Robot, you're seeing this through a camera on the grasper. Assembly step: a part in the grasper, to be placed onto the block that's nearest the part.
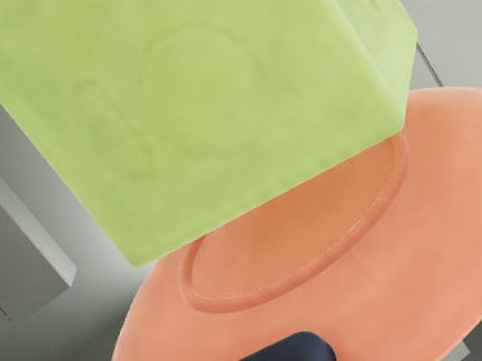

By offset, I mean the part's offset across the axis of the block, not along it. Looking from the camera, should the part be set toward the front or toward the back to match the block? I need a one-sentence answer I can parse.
It should be set toward the front.

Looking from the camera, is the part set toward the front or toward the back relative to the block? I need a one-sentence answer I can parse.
It is set toward the back.

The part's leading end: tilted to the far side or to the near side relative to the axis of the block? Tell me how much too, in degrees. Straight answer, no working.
7 deg to the near side

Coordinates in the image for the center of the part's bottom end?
(285,203)

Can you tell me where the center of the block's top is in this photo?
(292,141)

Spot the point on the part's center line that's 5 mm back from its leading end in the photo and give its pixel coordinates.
(299,222)

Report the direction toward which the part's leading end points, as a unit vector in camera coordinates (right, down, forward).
[-0.54, -0.77, -0.34]

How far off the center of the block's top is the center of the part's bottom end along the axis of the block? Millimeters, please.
9.9 mm

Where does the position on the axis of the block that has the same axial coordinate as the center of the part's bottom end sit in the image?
(320,182)

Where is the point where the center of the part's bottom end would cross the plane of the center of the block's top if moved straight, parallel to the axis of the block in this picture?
(257,163)
